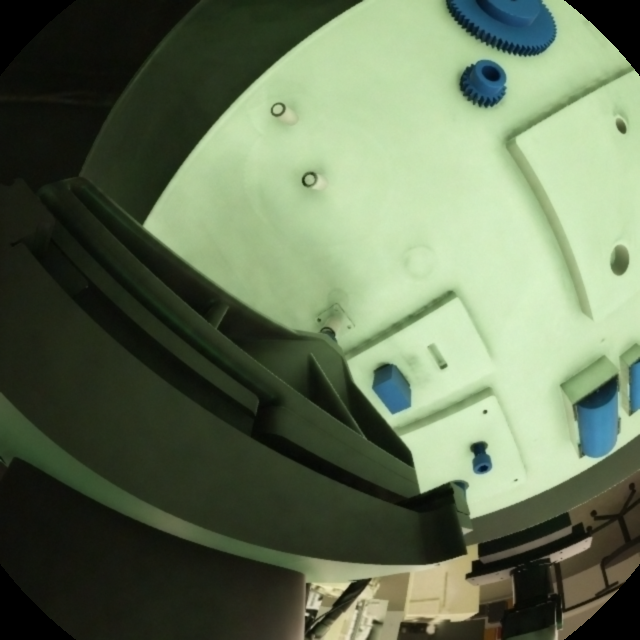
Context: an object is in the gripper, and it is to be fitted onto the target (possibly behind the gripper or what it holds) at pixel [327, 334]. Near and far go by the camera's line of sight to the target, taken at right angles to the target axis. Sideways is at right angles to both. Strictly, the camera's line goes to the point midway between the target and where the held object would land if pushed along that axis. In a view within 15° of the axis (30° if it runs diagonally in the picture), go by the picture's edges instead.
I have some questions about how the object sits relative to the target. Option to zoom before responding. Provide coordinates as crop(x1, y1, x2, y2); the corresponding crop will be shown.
crop(250, 300, 350, 400)
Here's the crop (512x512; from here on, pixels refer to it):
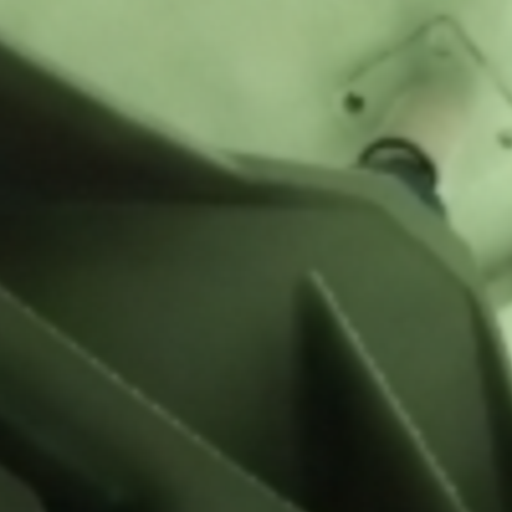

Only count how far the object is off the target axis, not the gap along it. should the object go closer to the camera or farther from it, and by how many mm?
closer to the camera, 4.1 mm

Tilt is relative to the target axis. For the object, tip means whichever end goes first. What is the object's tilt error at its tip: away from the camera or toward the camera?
The tip is off by 7° away from the camera.

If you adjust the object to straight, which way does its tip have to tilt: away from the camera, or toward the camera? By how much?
Toward the camera, 7 degrees

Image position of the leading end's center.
[381, 226]

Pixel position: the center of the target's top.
[396, 178]

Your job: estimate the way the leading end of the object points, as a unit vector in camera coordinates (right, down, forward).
[0.24, -0.28, 0.93]

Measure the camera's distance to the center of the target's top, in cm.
14.2 cm

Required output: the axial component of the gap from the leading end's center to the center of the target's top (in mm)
2.7 mm

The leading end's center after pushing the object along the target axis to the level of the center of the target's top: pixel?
[388, 214]
